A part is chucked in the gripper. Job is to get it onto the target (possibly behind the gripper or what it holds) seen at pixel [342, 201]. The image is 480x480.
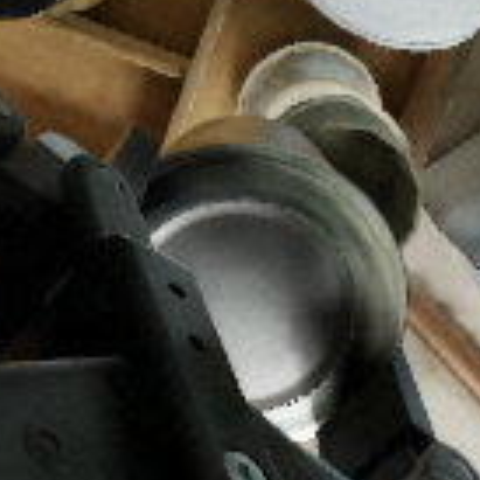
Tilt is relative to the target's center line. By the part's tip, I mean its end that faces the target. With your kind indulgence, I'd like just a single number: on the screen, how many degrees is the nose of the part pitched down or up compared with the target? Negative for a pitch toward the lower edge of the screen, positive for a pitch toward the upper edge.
+5°

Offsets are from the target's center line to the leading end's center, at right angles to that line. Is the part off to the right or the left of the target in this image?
The left

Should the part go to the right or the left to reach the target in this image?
The right

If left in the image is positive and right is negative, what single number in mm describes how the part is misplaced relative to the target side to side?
+26.4 mm
